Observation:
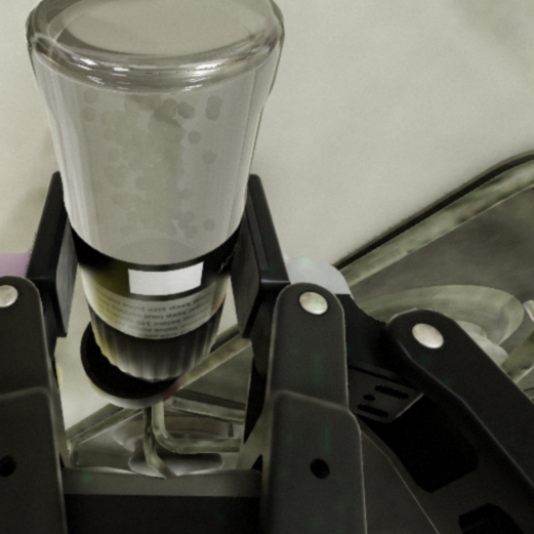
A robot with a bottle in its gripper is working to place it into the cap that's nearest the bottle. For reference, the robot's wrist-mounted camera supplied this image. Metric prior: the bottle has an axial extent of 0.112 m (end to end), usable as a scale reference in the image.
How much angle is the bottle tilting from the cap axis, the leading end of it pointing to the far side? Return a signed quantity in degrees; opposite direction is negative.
-1
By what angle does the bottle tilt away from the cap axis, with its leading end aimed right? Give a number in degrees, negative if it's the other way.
-1
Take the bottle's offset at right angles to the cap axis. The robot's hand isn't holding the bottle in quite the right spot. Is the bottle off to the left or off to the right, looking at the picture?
It's off to the right.
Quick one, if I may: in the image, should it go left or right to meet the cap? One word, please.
left
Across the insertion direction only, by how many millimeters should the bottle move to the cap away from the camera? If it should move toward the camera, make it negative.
+1.0 mm
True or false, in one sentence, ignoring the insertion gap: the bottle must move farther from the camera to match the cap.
True, it must move farther from the camera.
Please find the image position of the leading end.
[155, 335]
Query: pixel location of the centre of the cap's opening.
[134, 344]
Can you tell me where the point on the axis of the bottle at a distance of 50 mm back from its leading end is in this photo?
[155, 247]
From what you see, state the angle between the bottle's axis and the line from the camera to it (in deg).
28 degrees
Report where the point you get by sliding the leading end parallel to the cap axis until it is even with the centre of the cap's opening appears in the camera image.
[156, 345]
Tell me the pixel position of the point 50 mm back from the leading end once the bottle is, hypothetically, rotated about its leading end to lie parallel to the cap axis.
[151, 248]
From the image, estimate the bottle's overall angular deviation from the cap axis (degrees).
1 degree
